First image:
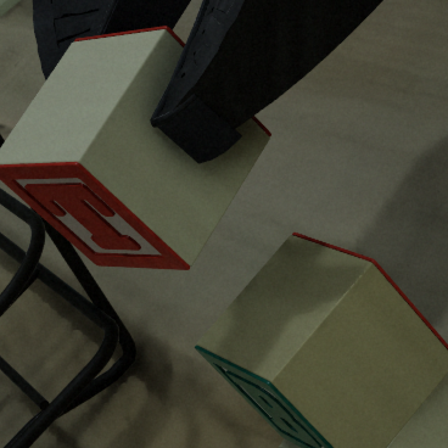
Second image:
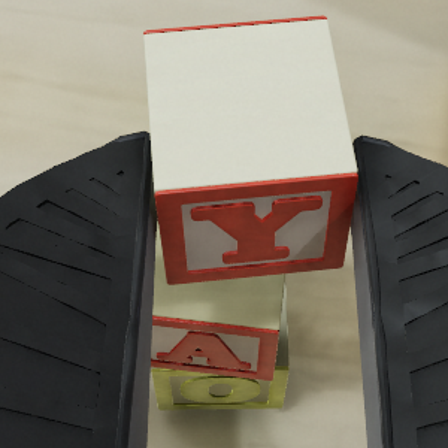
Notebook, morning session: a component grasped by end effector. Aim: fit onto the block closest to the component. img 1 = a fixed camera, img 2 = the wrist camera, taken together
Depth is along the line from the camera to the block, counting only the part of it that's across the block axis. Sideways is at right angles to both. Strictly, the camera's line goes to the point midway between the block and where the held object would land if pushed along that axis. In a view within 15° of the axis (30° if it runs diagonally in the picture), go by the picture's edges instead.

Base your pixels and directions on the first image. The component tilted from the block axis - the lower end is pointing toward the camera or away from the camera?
Away
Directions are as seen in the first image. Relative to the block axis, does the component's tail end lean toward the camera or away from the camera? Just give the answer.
Toward
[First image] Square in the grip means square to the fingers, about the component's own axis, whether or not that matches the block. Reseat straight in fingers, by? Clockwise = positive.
+6°
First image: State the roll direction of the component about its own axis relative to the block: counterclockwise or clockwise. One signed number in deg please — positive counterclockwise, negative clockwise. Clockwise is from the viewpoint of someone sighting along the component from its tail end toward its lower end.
+13
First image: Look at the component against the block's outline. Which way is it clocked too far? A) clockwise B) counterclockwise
B
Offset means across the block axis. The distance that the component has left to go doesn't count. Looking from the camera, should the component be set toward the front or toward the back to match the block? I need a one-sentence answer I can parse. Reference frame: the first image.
It should be set toward the front.
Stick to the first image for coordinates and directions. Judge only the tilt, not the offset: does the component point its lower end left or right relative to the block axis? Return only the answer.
Right
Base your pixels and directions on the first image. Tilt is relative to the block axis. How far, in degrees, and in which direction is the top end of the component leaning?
3° to the left
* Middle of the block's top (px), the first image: (280, 304)
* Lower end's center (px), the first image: (183, 201)
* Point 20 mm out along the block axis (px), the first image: (215, 233)
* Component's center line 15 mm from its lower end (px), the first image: (128, 149)
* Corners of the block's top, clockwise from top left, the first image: (292, 230), (375, 258), (267, 385), (191, 347)
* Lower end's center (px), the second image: (245, 198)
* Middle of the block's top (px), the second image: (212, 251)
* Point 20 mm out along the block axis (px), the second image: (211, 205)
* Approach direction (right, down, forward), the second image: [-0.03, 0.51, 0.86]
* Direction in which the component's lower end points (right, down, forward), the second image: [-0.01, 0.56, 0.83]
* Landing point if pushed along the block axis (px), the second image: (243, 259)
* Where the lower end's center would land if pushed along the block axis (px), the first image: (267, 293)
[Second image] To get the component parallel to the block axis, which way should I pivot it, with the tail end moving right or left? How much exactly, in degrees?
Right, 1 degree
